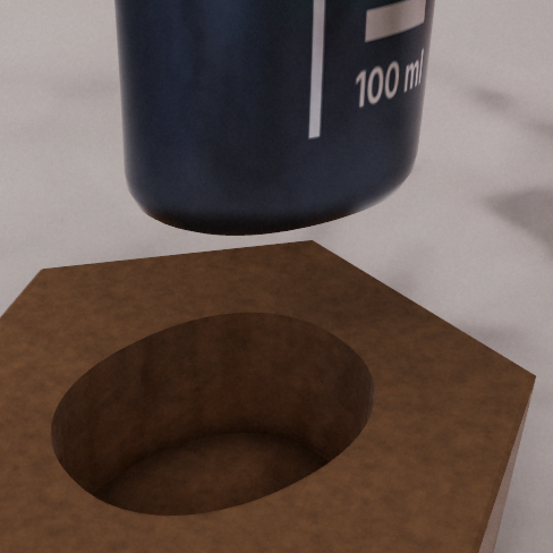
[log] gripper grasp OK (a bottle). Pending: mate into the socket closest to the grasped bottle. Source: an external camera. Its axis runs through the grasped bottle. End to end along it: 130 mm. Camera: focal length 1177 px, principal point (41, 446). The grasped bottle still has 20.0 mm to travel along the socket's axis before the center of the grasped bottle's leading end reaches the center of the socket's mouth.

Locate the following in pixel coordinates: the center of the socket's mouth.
(212, 405)
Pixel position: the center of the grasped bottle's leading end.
(268, 194)
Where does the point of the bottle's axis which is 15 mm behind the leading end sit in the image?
(275, 73)
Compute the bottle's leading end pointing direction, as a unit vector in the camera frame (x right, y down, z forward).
[0.05, 0.84, 0.53]
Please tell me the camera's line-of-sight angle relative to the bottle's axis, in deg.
70
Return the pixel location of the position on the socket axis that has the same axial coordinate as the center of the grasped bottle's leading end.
(213, 274)
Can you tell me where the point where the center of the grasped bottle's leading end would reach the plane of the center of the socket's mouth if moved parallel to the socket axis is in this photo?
(263, 322)
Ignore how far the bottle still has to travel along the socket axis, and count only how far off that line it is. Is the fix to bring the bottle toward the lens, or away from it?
Toward the lens, 17.5 mm.
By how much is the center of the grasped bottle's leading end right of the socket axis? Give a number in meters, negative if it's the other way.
0.0064
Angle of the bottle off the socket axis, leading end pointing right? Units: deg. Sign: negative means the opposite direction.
-1
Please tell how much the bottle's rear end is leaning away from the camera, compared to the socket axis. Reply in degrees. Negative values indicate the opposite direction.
11
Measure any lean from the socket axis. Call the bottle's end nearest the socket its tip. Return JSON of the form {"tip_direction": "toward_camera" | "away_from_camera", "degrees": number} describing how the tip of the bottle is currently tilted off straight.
{"tip_direction": "toward_camera", "degrees": 11}
